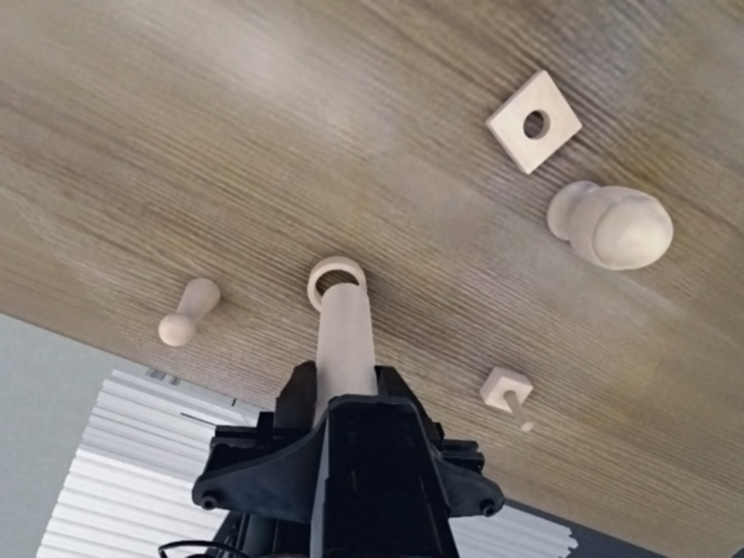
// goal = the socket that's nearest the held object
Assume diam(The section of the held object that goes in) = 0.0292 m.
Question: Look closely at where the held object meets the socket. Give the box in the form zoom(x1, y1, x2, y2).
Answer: zoom(240, 220, 480, 460)
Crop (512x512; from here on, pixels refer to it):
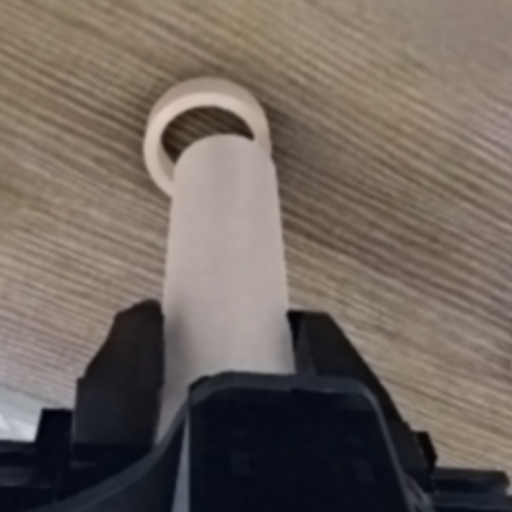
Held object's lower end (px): (225, 176)
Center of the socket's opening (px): (207, 151)
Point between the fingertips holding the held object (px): (224, 355)
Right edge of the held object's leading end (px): (275, 176)
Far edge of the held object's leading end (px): (225, 217)
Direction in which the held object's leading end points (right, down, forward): [-0.06, -0.51, 0.86]
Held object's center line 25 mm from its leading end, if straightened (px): (226, 219)
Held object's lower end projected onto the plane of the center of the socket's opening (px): (223, 135)

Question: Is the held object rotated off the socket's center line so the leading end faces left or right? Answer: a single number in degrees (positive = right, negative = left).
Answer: +1

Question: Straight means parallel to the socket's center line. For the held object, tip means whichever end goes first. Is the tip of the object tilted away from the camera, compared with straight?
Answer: No

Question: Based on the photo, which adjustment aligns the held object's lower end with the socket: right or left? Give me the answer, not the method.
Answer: Left

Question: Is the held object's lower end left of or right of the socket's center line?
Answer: Right

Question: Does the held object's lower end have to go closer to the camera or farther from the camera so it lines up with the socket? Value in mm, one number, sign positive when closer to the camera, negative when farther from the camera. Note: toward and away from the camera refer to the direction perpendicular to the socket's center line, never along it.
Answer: -5.6
